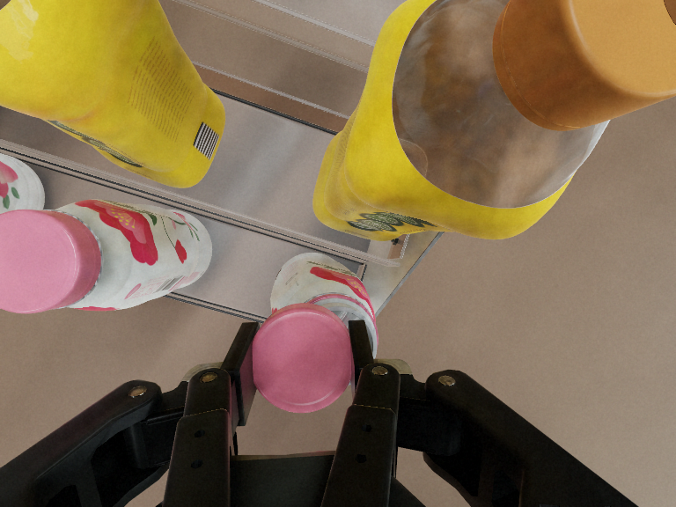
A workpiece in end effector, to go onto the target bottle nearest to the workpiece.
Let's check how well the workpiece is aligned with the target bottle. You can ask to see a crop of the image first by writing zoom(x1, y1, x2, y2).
zoom(130, 207, 430, 507)
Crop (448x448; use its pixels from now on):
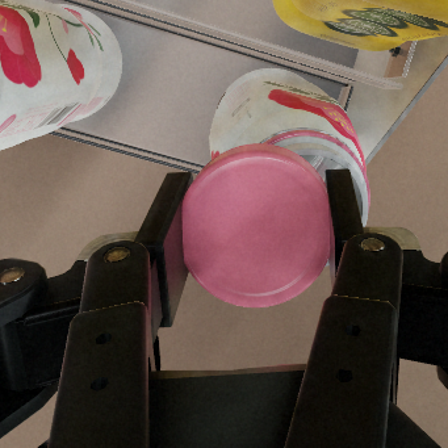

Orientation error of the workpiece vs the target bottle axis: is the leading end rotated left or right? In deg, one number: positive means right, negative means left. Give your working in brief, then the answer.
Leading end at (258, 217)
10 mm back along its center line: (256, 228)
If it were straight, that would be at (260, 229)
The difference has a component of 3.3 px left
At about 4.01 px/mm, that's 3.3 / 4.01 = 0.8 mm
Its rear end leans asin(0.8 / 10) = 5° that way, so its leading end points right
Final answer: 5

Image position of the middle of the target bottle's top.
(308, 209)

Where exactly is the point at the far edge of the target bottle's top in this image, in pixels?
(324, 268)

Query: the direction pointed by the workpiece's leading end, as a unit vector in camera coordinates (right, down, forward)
[-0.03, -0.01, 1.00]

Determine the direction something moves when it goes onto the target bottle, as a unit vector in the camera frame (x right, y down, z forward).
[-0.12, -0.04, 0.99]

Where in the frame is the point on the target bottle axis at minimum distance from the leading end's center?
(310, 213)

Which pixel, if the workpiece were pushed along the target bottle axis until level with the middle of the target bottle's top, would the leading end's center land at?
(258, 213)
